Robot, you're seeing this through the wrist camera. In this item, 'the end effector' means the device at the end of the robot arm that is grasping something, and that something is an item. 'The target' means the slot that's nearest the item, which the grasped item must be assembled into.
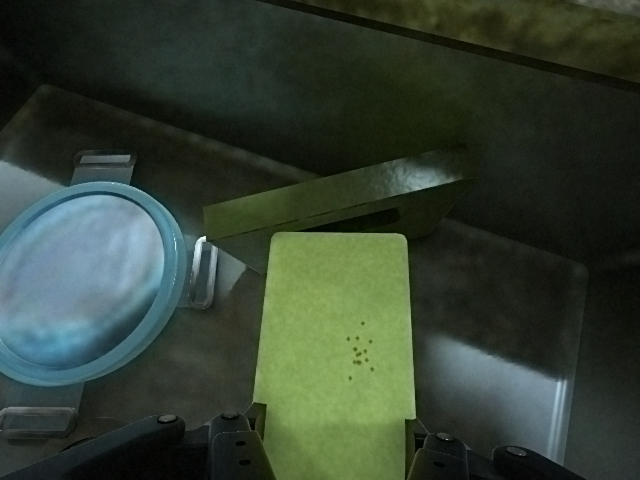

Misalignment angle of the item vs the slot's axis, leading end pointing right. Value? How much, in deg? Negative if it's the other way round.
15
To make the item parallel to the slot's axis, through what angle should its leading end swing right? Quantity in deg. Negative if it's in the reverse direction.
-15
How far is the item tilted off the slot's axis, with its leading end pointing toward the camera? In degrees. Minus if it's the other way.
-3
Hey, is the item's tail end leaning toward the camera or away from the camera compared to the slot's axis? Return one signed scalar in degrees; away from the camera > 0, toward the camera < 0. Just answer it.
-3
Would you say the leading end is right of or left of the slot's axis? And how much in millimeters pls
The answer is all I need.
Left, 3.4 mm
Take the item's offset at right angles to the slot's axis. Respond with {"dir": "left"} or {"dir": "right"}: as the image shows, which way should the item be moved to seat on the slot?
{"dir": "right"}
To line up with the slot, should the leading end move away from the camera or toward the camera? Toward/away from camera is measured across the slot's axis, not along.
Away
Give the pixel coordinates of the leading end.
(338, 237)
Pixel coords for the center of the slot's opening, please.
(342, 228)
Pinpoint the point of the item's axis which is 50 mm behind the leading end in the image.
(334, 337)
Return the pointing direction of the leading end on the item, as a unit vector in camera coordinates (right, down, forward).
[0.05, -0.95, 0.32]
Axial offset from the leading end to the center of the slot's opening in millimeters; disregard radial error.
8.5 mm
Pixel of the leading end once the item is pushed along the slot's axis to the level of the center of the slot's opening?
(334, 222)
